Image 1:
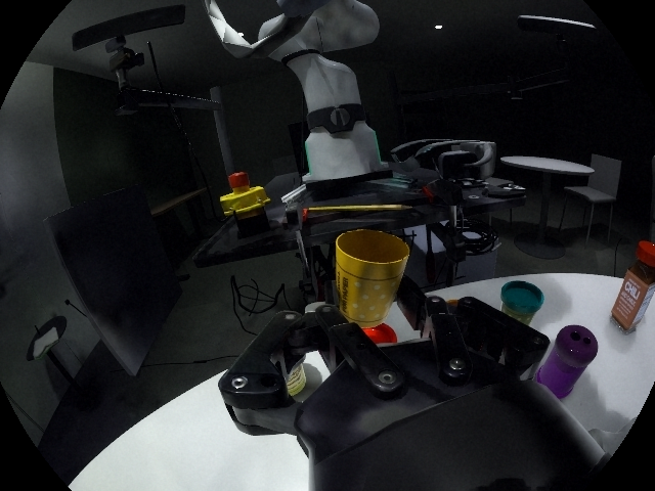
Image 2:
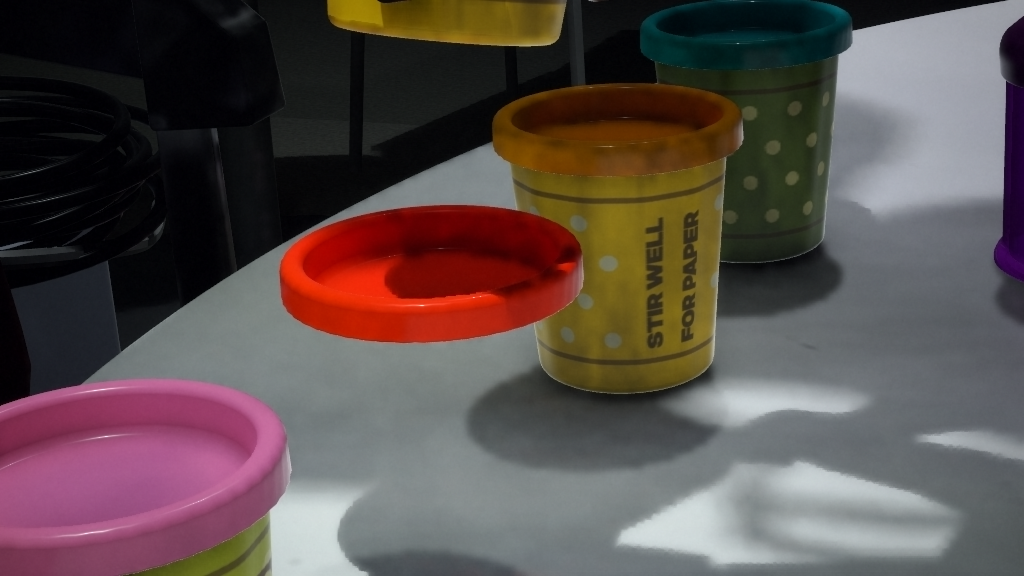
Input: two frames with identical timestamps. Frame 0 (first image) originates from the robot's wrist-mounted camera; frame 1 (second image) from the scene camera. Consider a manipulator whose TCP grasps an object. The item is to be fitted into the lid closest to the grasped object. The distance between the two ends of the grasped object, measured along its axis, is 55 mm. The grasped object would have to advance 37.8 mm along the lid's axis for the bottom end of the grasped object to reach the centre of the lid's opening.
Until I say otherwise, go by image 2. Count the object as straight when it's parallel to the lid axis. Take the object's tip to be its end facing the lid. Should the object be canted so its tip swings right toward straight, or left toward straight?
Right
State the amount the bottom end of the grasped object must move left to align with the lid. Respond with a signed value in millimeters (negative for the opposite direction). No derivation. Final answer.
5
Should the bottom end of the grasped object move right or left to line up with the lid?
left
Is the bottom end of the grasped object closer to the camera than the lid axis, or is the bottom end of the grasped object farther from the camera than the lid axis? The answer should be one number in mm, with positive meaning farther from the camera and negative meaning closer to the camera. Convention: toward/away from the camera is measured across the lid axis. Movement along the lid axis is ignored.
-4
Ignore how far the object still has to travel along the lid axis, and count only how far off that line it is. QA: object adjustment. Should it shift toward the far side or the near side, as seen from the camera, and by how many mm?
Far side, 4 mm
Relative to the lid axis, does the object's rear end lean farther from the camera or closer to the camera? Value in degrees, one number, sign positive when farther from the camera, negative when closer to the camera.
10
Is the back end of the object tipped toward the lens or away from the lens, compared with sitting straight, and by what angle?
Away from the lens, 10°
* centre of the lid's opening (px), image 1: (367, 340)
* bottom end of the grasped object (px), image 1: (362, 311)
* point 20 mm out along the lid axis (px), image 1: (365, 323)
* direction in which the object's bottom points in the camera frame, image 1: [-0.05, 0.89, 0.45]
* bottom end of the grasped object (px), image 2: (442, 36)
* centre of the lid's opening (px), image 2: (430, 251)
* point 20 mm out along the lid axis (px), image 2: (422, 137)
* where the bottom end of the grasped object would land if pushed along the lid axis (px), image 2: (458, 257)
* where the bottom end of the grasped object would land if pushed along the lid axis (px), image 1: (366, 345)
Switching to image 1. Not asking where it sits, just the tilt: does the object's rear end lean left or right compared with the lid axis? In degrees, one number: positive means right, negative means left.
13
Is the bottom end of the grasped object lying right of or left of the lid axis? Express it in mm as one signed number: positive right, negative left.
-1
